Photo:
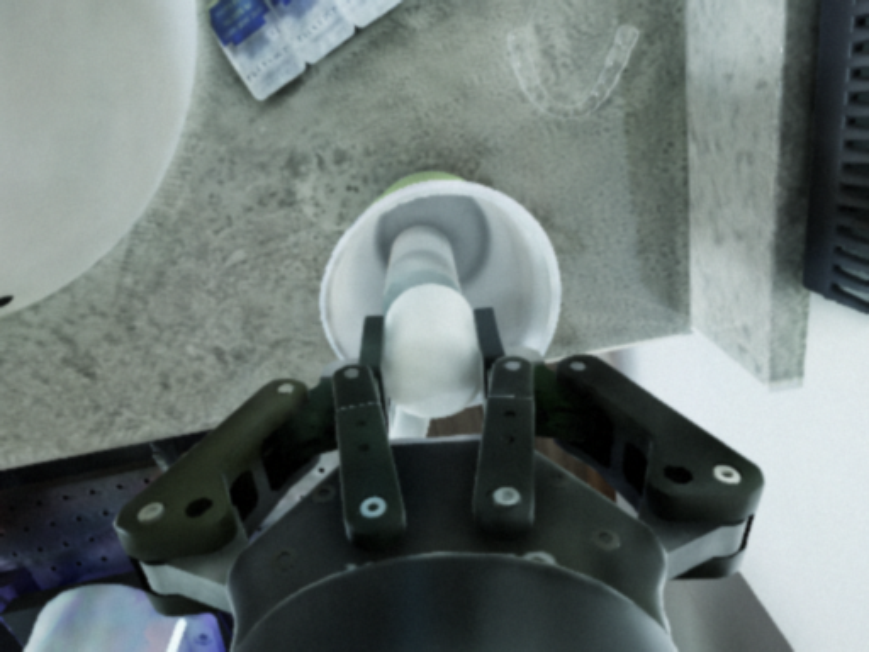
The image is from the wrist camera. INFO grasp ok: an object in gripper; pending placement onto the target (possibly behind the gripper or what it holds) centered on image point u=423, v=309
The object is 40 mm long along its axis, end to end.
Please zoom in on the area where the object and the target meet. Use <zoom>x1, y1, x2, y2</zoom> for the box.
<zoom>340, 230, 520, 410</zoom>
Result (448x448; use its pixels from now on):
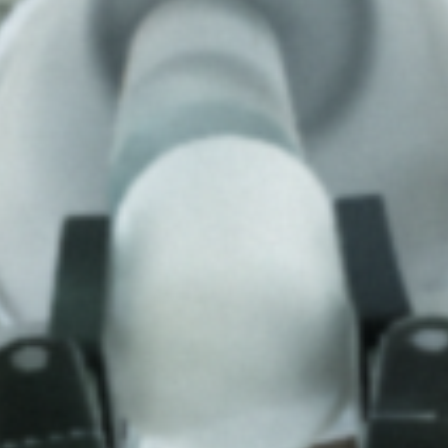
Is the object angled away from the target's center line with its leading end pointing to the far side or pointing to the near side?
near side
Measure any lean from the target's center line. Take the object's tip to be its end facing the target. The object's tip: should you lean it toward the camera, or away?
away
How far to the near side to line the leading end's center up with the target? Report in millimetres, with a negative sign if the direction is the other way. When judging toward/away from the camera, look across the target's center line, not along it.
-1
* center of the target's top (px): (209, 199)
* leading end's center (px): (224, 236)
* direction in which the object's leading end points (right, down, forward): [-0.04, -0.45, 0.89]
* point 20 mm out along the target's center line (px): (211, 246)
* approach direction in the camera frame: [-0.04, -0.39, 0.92]
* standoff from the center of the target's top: 18 mm
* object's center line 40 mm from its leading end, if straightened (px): (233, 356)
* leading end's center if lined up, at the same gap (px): (211, 240)
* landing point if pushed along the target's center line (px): (221, 195)
